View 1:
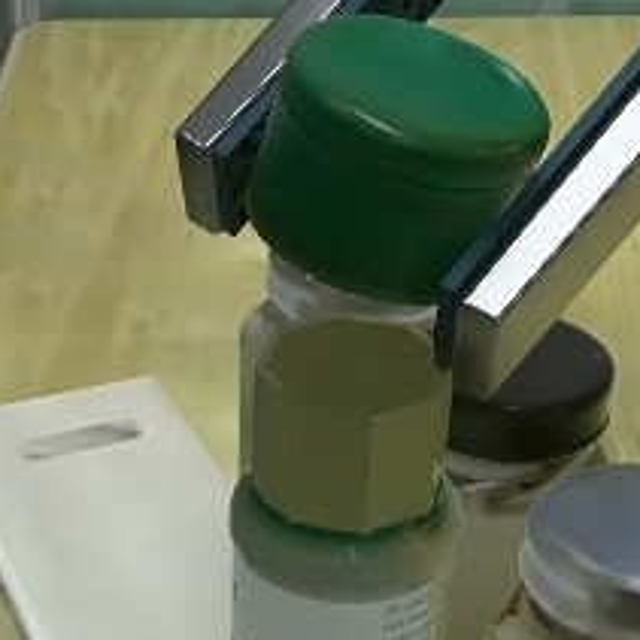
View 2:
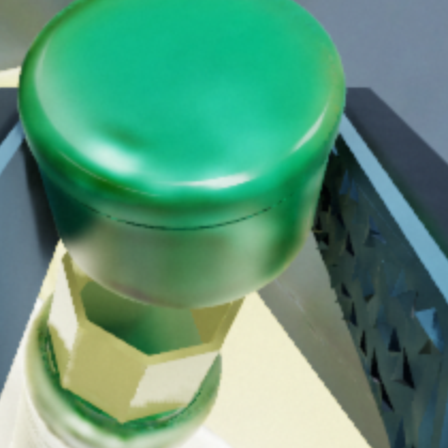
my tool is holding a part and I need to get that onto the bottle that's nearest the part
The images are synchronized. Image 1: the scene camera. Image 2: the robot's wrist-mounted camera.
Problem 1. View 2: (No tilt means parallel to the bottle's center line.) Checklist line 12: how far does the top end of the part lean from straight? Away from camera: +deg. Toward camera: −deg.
-9°
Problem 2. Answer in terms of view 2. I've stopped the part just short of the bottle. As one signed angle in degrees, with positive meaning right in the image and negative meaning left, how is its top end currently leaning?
-13°
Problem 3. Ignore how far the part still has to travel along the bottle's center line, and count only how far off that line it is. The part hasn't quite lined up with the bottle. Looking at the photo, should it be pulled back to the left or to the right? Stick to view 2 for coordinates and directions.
It should be pulled back to the right.
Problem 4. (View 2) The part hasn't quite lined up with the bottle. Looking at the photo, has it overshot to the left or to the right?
It has overshot to the left.
